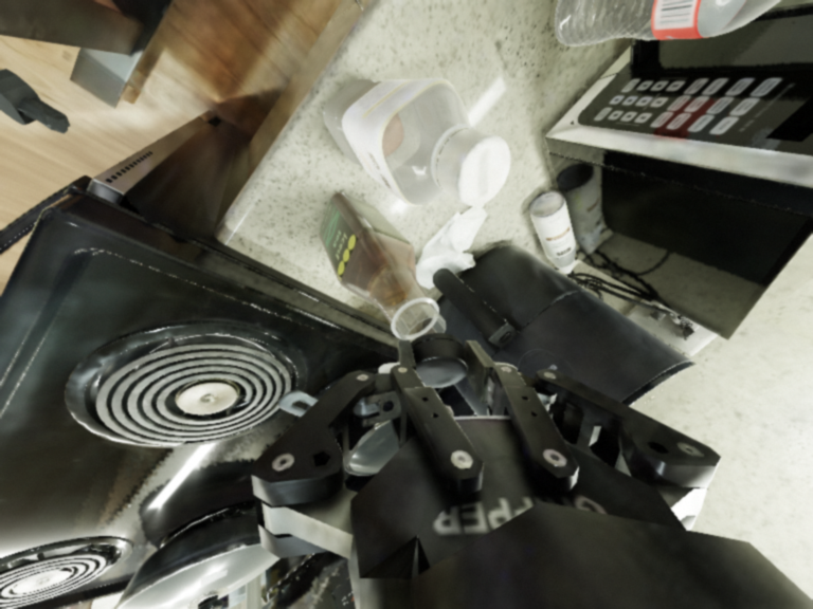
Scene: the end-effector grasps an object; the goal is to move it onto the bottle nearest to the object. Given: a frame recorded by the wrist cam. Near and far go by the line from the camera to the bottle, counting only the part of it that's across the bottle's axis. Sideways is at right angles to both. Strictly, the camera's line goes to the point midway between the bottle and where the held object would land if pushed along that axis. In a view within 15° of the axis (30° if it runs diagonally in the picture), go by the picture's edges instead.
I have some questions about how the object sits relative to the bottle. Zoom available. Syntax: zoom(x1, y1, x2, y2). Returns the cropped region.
zoom(390, 260, 500, 370)
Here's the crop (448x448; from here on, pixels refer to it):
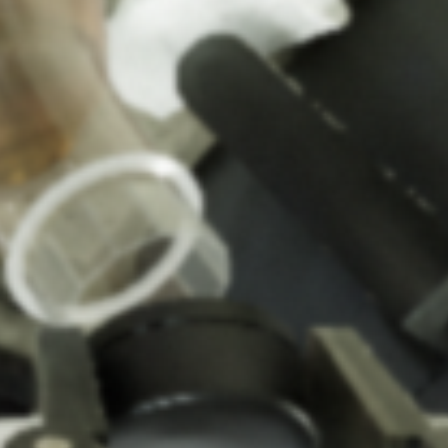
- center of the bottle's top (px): [148, 303]
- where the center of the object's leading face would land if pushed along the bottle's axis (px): [145, 313]
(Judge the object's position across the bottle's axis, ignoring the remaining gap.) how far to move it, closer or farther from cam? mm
closer, 2.1 mm
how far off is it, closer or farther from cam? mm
farther, 2.1 mm
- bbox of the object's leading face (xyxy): [66, 293, 299, 431]
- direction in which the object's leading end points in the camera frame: [-0.05, -0.70, 0.71]
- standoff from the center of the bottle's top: 1.31 cm
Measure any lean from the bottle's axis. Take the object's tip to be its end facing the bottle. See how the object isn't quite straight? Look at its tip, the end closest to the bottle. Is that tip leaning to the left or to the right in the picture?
Right
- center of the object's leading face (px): [182, 367]
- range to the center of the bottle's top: 18.5 cm
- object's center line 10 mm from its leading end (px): [190, 420]
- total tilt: 22°
